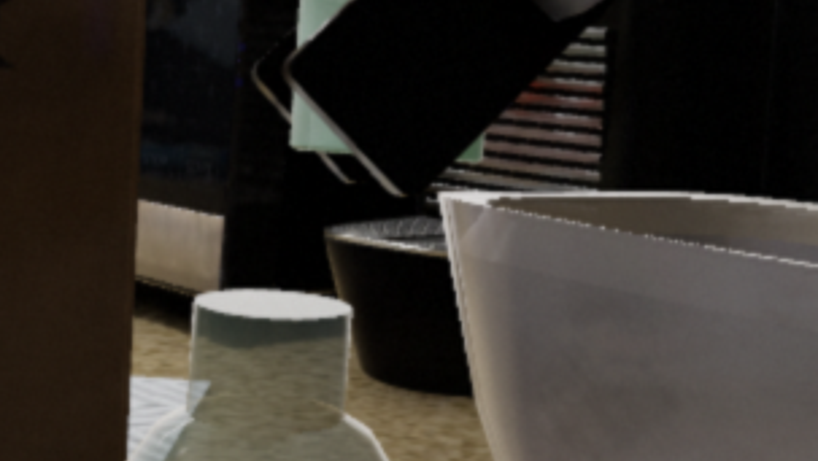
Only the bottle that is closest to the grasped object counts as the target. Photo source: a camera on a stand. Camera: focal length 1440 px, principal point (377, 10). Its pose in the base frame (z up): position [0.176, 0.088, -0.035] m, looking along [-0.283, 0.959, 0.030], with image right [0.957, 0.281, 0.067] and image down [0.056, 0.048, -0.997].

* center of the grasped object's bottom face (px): (386, 155)
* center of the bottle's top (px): (273, 303)
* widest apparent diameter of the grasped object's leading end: 193 px
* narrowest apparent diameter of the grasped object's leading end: 4 px
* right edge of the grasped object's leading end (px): (482, 162)
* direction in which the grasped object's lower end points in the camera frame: [-0.07, 0.99, -0.11]
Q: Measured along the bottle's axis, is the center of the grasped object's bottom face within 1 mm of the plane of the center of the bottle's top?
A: no
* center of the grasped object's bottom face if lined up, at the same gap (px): (283, 153)
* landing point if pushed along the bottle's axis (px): (376, 299)
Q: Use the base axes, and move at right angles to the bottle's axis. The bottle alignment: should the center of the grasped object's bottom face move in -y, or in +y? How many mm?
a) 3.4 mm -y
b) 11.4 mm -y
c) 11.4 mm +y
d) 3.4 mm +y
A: b
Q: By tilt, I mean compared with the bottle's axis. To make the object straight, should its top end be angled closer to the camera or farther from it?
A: It should be angled closer to the camera.
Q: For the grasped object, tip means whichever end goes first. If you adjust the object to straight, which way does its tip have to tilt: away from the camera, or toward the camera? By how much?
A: Away from the camera, 5 degrees
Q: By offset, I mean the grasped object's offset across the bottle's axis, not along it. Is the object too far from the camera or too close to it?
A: Too far from the camera, by 7.9 mm.
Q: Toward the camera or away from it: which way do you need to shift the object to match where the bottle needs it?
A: Toward
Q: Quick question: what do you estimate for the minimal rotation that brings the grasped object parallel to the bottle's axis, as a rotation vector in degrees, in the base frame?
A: [4, 1, 0]
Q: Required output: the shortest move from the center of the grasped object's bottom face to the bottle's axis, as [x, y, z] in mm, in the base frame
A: [-9.6, -11.4, 0.0]
